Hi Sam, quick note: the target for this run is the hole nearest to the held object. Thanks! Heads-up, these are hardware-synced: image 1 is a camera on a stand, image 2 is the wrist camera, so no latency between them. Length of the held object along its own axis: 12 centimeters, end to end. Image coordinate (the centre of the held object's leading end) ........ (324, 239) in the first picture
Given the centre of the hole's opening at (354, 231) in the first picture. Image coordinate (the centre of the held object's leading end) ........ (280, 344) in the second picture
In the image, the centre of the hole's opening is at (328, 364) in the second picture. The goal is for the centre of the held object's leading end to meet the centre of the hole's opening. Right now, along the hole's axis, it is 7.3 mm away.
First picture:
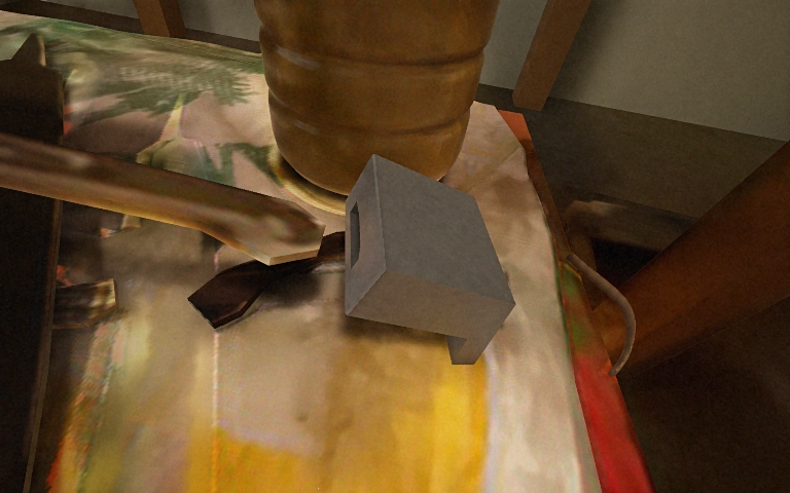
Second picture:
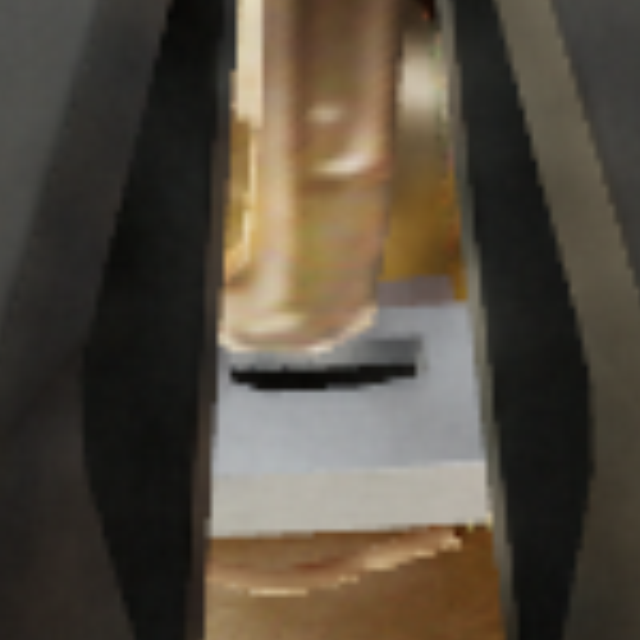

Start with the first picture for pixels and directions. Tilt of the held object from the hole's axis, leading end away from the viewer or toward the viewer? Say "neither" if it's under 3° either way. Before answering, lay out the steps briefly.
If it were straight, the held object would be seen about 76° from end-on
It's seen about 80° from end-on
Its rear end leans 80 - 76 = 4° away from the viewer, so its leading end points toward the viewer
Final answer: Toward

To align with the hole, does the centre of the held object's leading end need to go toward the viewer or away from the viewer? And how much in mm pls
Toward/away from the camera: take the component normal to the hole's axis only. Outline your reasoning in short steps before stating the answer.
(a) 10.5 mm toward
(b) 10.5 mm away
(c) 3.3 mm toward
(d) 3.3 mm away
The first picture: leading end at (324, 239), hole at (354, 231)
The second picture: leading end at (280, 344), hole at (328, 364)
Let g be the gap along the axis, d the offset away from the first picture's camera, and s the offset downward in the first picture
s ≈ 3.7 mm
In the first picture it looks 6.0 mm out along the axis: 0.95 g + 0.31 d - 0.01 s = 6.0
In the second picture it looks 1.2 mm out along the axis: 0.26 g + 0.81 d + 0.52 s = 1.2
Solving: g = 7.4 mm, d = -3.3 mm
Final answer: d

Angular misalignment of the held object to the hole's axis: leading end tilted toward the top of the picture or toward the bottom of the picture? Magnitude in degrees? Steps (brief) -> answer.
Leading end at (324, 239)
30 mm back along its center line: (167, 206)
If it were straight, that would be at (168, 194)
The difference has a component of 11.9 px toward the bottom of the picture
At about 5.37 px/mm, that's 11.9 / 5.37 = 2.2 mm
Its rear end leans asin(2.2 / 30) = 4° that way, so its leading end points toward the top of the picture
Final answer: Up, 4°
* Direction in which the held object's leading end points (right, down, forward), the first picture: [0.91, 0.20, 0.37]
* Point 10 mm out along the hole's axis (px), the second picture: (332, 338)
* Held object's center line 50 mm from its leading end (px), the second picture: (286, 118)
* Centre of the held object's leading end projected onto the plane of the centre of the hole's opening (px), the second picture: (278, 363)
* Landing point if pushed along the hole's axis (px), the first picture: (354, 248)
